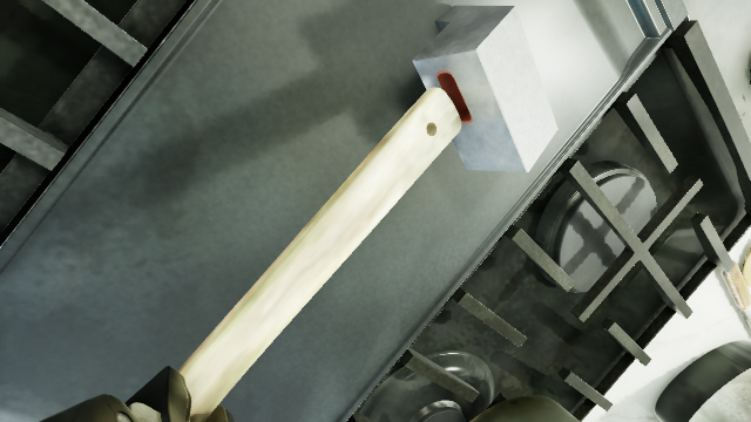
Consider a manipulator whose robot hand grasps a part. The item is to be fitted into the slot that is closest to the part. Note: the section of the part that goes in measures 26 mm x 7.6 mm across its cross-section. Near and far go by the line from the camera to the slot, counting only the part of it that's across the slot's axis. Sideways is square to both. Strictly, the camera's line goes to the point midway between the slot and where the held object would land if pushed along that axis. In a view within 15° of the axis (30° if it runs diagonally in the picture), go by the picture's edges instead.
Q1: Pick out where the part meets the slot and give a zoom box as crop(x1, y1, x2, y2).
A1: crop(330, 30, 560, 260)
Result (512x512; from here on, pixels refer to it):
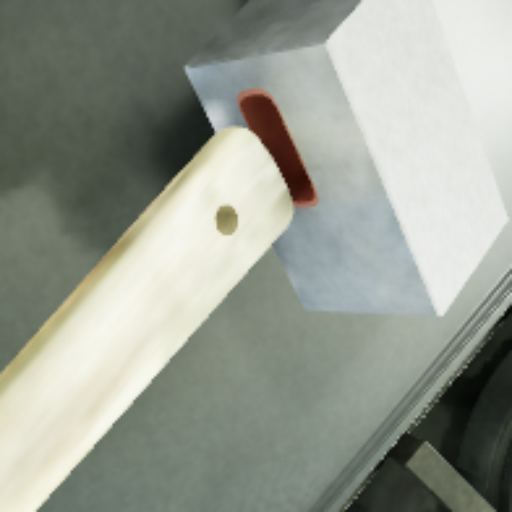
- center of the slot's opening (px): (278, 150)
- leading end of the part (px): (266, 164)
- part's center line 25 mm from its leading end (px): (202, 238)
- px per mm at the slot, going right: 4.7
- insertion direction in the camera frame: [0.59, -0.69, 0.41]
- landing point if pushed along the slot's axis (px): (273, 155)
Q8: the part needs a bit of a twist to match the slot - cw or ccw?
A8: cw
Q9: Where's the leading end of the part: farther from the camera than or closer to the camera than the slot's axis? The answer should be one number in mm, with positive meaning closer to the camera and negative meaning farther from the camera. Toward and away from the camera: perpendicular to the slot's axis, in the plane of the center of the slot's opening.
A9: -2.3
